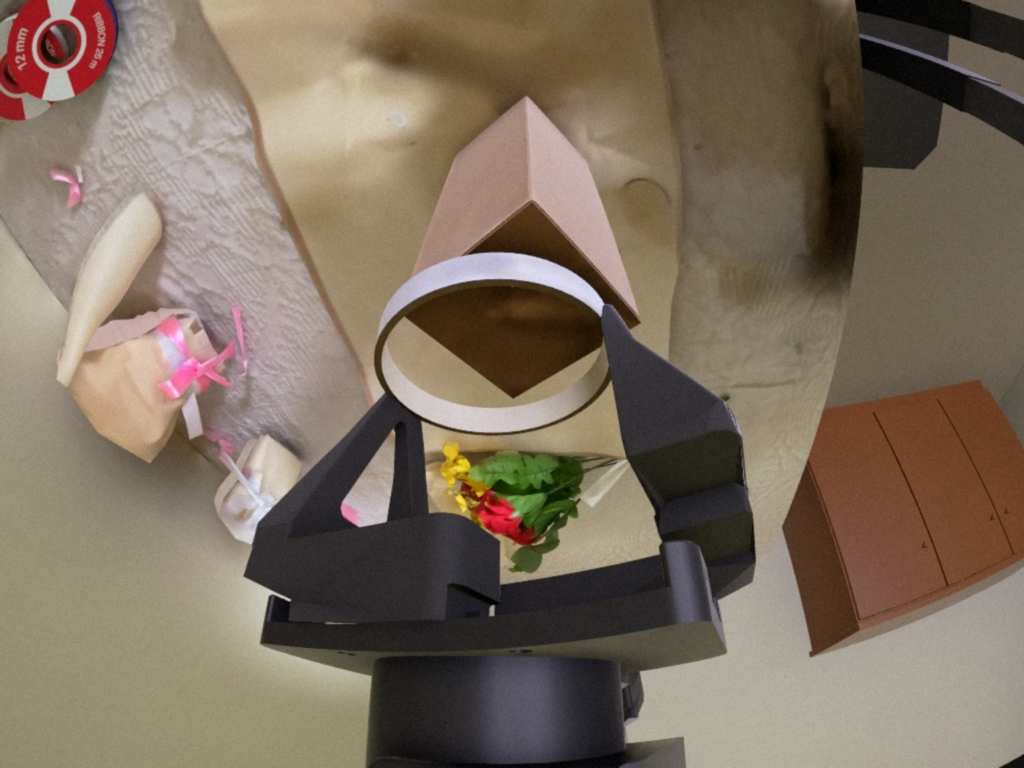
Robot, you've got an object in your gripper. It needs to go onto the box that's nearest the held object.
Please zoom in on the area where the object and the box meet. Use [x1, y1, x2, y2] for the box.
[200, 130, 700, 630]
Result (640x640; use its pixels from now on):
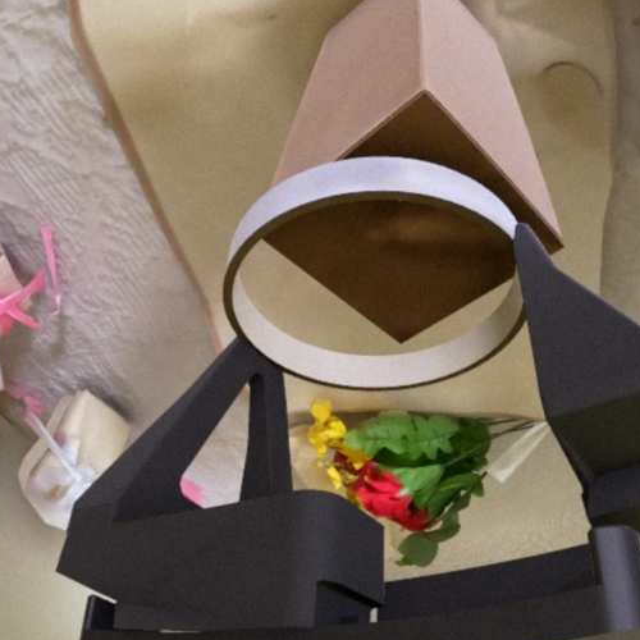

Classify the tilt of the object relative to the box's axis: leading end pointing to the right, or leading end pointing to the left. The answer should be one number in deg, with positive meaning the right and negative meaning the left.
-3

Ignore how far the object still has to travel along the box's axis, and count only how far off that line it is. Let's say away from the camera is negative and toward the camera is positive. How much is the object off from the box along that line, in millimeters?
-7 mm

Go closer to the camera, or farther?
Closer.

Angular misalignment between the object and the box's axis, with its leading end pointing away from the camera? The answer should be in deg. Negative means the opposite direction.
-6

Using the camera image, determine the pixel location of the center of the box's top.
(411, 238)

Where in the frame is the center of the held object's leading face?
(377, 277)

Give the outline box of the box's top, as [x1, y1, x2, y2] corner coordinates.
[253, 90, 566, 345]

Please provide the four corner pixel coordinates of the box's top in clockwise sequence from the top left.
(253, 233), (425, 90), (566, 247), (400, 345)

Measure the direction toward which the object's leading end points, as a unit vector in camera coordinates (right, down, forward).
[-0.04, -0.80, 0.60]

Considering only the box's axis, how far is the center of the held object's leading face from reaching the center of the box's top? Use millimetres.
9 mm

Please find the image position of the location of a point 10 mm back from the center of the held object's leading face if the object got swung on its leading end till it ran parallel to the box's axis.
(376, 303)

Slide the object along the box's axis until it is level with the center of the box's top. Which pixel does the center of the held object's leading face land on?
(379, 255)
